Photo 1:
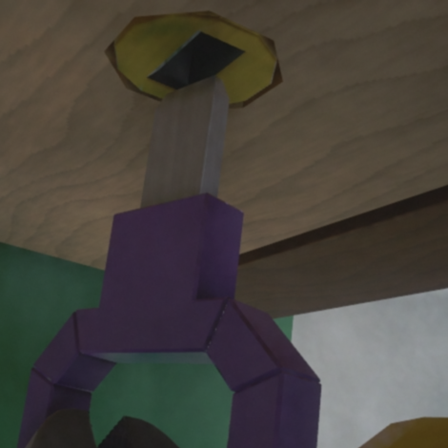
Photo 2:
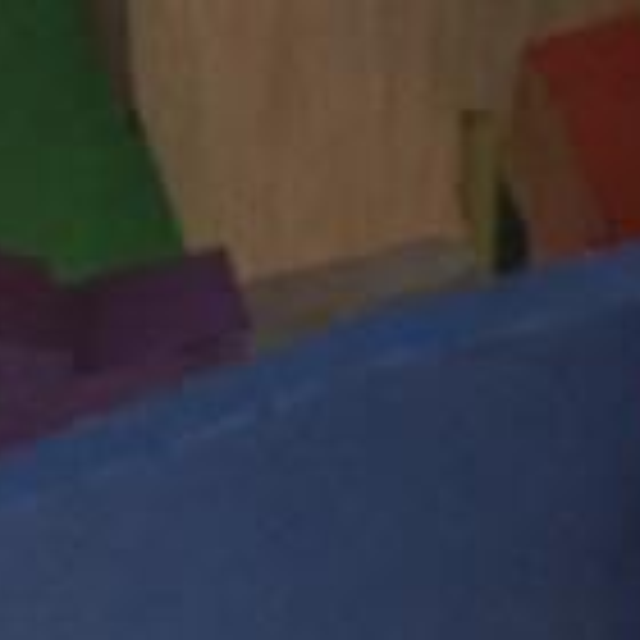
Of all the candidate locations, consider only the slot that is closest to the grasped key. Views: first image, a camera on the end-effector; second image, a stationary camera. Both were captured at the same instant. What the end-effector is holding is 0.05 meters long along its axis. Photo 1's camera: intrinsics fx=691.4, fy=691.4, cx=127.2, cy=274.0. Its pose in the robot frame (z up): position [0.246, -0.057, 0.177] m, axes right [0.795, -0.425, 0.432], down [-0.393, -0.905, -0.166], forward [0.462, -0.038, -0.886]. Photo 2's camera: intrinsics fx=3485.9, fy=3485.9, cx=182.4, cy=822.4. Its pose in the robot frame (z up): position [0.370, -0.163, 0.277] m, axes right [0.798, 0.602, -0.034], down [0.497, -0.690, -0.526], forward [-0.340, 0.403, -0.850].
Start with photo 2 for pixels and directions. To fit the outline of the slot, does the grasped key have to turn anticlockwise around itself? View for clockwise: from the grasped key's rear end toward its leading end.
Yes

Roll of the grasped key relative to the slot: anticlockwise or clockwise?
Clockwise

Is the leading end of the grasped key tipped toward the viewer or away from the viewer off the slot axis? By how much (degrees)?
Away, 1°

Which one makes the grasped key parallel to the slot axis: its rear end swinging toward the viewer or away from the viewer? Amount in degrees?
Away, 1°

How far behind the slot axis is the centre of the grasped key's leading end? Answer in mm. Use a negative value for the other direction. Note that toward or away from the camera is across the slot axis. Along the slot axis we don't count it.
0
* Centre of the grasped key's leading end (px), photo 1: (193, 86)
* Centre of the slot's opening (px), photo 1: (193, 65)
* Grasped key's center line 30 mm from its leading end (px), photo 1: (157, 348)
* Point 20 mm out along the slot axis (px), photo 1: (167, 232)
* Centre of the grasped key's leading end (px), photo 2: (473, 279)
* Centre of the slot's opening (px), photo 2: (509, 264)
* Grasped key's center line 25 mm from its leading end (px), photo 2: (74, 373)
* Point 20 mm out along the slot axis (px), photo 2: (192, 341)
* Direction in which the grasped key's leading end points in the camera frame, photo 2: [0.96, -0.24, 0.11]
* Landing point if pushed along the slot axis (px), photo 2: (511, 269)
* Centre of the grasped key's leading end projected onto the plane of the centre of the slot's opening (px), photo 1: (196, 66)
